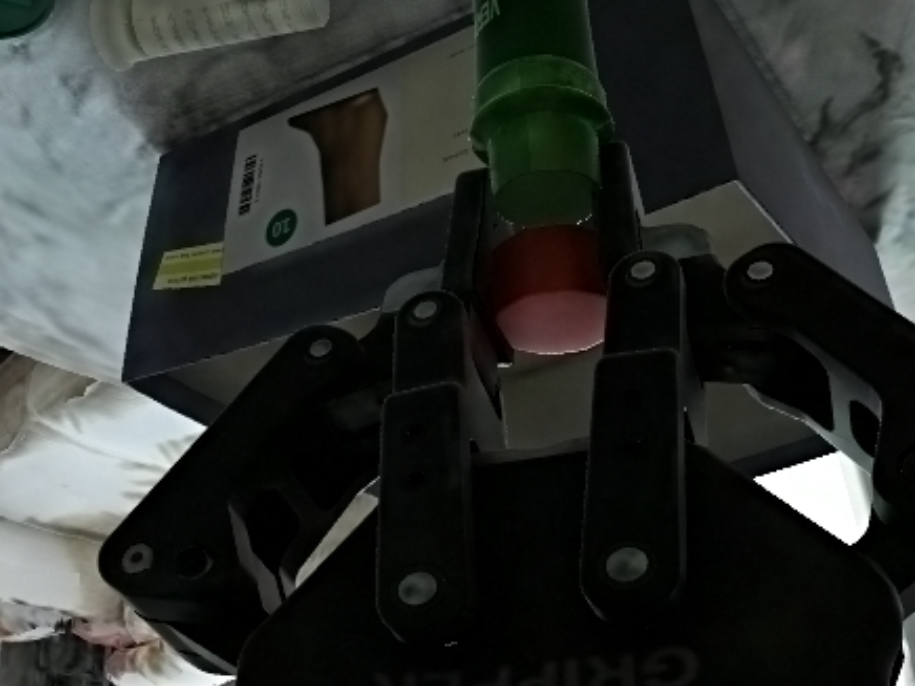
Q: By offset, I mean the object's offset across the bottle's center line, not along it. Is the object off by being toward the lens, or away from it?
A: Away from the lens, 10.3 mm.
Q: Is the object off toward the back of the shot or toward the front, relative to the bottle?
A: Toward the back
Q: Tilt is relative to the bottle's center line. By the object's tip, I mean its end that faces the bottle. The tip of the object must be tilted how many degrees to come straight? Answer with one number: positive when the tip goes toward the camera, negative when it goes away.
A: +5°
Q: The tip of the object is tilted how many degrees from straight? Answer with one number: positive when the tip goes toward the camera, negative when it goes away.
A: -5°
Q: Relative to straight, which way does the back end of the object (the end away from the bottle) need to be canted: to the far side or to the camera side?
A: Far side
